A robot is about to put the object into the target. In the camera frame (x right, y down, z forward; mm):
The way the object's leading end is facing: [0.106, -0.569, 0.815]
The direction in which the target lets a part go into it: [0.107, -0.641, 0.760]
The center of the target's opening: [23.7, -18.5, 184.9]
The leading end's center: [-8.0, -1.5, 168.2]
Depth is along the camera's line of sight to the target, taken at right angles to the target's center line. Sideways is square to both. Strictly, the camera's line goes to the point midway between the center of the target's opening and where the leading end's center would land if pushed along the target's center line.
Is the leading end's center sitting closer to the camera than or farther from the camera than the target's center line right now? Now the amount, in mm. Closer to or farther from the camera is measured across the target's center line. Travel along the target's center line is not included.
Farther, 4.2 mm
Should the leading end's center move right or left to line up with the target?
Right
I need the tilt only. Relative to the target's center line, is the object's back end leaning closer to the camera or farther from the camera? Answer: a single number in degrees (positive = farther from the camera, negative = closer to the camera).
-5
